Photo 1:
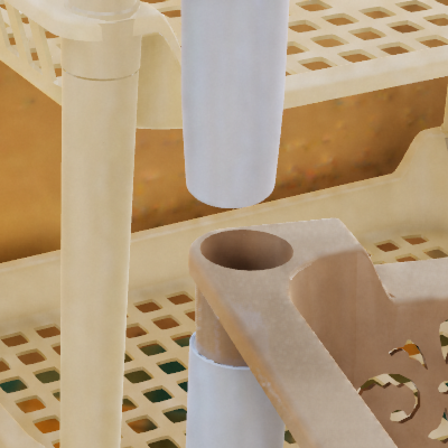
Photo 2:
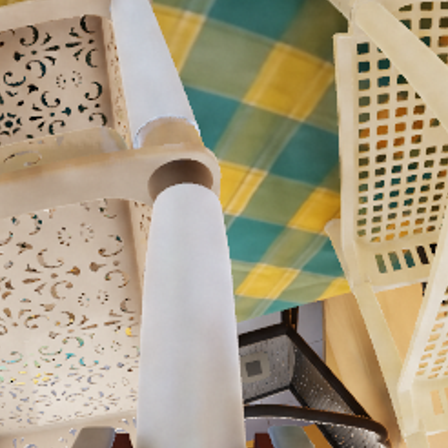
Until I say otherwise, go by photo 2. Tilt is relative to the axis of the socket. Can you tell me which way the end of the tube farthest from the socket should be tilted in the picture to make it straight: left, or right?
Right
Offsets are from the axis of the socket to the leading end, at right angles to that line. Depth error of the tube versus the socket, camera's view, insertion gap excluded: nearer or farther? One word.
nearer
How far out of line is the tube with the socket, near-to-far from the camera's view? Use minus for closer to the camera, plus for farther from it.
-3.9 mm
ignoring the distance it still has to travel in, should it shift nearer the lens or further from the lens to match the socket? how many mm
further from the lens, 3.9 mm
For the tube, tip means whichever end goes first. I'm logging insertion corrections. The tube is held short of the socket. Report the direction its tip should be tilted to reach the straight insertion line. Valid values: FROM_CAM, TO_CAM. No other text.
TO_CAM
